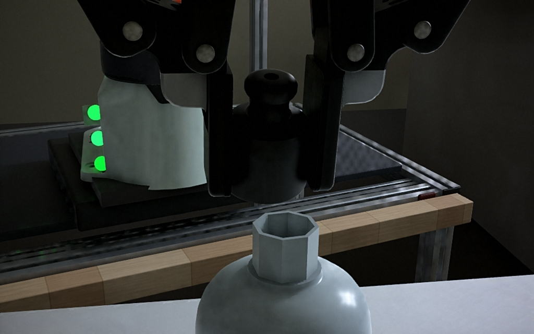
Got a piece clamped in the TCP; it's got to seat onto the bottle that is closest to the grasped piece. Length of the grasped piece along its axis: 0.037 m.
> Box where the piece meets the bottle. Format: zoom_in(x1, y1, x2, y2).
zoom_in(170, 30, 450, 310)
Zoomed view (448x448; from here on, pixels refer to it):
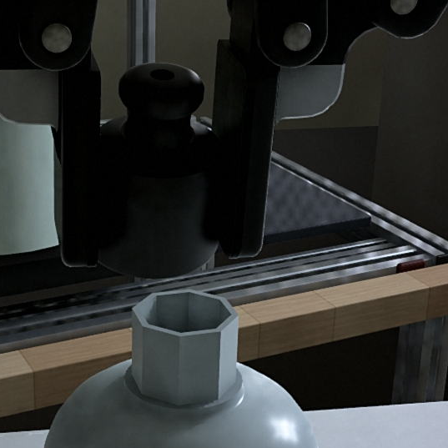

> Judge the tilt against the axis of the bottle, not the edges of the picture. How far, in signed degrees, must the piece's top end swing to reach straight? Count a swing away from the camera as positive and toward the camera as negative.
+13°

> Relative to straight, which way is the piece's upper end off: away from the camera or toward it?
Its upper end is off toward the camera.

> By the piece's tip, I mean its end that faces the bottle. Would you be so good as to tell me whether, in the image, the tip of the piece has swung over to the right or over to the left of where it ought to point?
It has swung 3° over to the left.

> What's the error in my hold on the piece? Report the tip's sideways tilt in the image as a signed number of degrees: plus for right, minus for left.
-3°

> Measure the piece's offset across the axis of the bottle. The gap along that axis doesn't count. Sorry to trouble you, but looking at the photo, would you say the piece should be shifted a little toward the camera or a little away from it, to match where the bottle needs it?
away

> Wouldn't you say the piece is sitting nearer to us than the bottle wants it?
Yes

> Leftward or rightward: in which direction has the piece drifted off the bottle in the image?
Leftward

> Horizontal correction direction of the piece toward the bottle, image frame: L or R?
R

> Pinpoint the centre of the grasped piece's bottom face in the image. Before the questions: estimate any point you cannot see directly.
[149, 239]

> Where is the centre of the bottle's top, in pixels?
[185, 311]

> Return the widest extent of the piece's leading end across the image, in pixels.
137

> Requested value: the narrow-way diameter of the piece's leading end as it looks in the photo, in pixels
80

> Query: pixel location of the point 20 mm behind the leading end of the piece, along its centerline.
[156, 154]

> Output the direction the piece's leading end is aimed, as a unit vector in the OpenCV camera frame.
[-0.07, 0.82, 0.57]

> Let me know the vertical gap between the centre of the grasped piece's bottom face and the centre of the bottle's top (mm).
18.0

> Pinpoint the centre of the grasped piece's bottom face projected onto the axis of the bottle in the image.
[187, 232]

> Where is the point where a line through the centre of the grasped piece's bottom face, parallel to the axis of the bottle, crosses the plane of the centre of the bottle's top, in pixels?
[148, 319]

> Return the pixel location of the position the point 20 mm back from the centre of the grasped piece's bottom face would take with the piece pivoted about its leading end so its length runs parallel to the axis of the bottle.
[150, 144]

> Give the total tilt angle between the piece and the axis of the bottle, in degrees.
14
